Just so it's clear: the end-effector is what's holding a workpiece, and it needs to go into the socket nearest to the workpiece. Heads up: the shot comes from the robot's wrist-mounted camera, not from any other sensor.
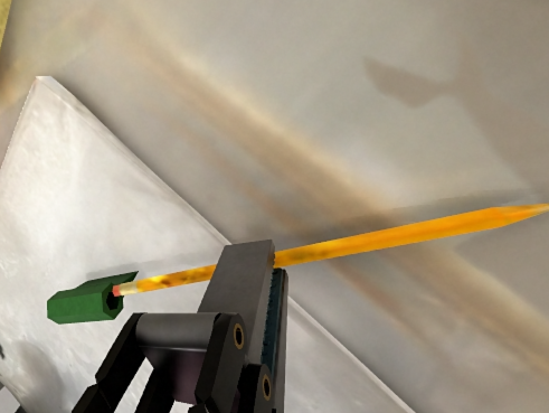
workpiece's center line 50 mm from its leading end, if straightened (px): (183,280)
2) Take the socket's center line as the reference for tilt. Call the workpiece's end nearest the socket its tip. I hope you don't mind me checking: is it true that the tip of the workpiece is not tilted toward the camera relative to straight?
No
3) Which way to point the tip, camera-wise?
Away from the camera.
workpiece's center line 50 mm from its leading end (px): (187,277)
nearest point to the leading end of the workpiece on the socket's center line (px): (115,300)
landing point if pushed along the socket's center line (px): (111,291)
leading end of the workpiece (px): (114,291)
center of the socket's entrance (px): (112,300)
